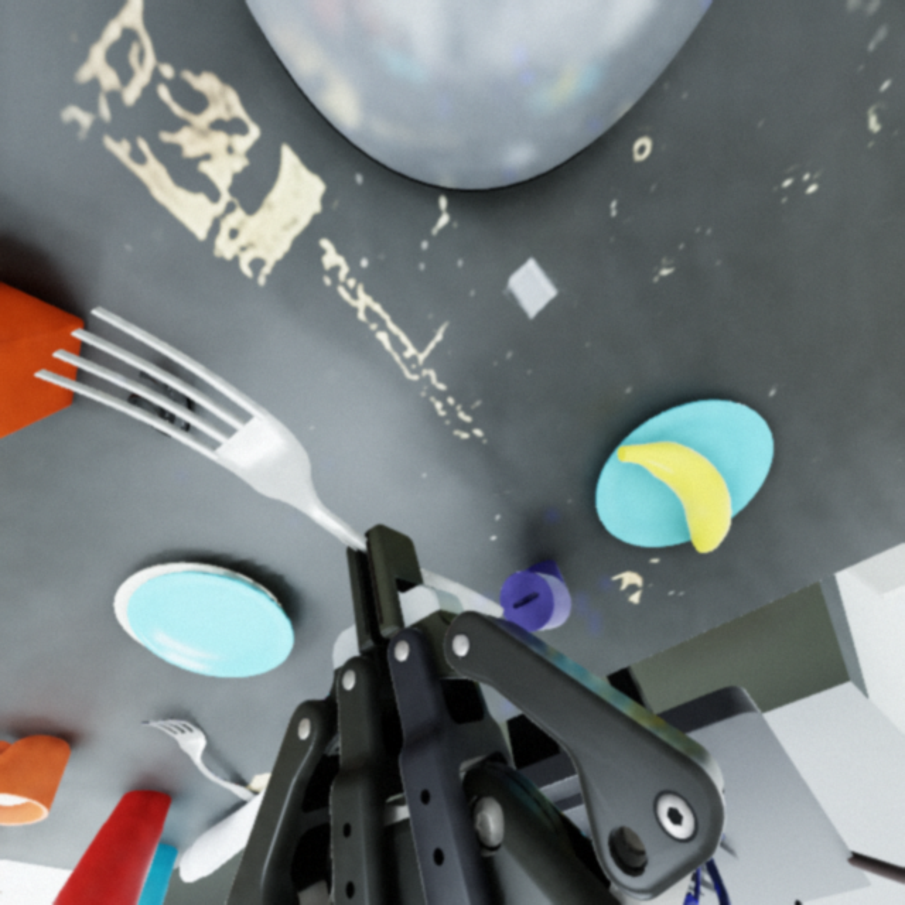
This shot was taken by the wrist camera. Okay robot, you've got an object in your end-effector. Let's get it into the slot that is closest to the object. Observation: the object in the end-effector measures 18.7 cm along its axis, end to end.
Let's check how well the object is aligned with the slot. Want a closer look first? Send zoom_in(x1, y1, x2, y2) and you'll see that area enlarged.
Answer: zoom_in(390, 580, 540, 730)
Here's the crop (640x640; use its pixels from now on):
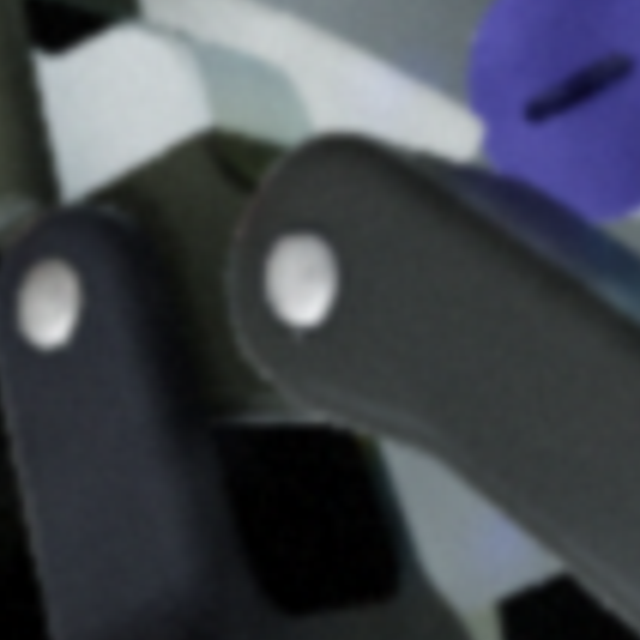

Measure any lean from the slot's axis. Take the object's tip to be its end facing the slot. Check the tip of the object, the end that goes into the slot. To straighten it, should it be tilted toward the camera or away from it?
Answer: Away from it

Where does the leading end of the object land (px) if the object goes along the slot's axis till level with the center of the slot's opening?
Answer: [509, 160]

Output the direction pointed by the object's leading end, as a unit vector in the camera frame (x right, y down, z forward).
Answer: [0.57, 0.57, 0.59]

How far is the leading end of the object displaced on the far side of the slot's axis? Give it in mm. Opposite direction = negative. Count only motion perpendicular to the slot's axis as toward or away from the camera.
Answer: 10.1

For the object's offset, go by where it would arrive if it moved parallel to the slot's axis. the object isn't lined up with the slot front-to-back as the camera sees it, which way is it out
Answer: back, away from the camera

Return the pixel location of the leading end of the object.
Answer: [447, 164]

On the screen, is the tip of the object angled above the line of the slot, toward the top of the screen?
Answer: No

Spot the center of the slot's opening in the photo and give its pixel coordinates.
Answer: [577, 88]

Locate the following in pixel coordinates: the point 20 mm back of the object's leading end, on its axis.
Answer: [358, 109]
